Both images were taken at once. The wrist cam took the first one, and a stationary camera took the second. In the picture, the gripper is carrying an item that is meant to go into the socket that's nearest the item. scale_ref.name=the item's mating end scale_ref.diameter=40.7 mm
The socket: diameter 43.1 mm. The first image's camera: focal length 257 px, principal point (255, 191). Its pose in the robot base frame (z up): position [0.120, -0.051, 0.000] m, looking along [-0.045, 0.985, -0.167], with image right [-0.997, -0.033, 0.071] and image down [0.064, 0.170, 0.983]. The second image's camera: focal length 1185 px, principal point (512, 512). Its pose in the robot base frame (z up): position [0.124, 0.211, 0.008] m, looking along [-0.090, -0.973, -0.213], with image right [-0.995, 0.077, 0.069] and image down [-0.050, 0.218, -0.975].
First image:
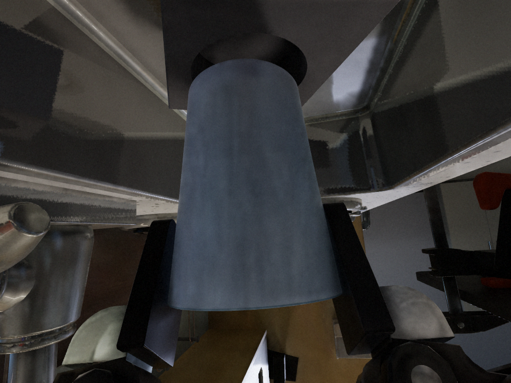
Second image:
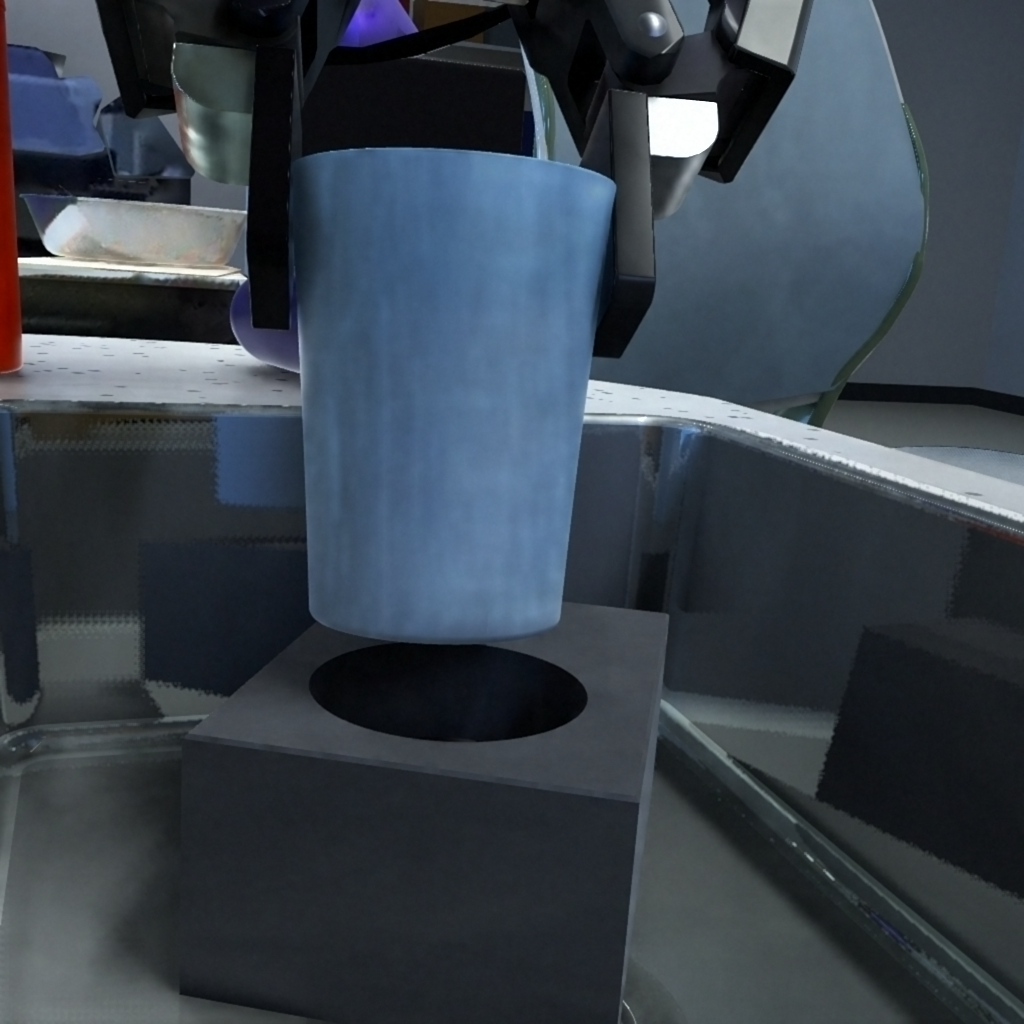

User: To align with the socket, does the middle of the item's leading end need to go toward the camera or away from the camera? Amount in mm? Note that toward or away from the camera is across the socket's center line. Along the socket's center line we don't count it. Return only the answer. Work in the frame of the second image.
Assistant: Toward, 3 mm

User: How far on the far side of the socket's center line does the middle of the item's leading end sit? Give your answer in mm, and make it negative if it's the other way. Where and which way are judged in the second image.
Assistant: 3
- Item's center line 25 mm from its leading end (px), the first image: (247, 162)
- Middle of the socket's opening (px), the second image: (449, 686)

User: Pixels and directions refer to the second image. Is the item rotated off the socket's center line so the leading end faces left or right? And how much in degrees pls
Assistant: Right, 1 deg
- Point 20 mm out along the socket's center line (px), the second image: (456, 561)
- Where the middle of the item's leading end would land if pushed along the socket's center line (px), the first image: (242, 72)
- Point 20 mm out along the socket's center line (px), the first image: (253, 126)
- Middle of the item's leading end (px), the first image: (243, 97)
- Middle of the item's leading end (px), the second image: (435, 618)
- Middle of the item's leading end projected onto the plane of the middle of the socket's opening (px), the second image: (431, 679)
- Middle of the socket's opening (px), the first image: (249, 76)
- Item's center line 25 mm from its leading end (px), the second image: (442, 457)

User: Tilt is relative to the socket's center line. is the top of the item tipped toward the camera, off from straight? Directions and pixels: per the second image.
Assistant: no
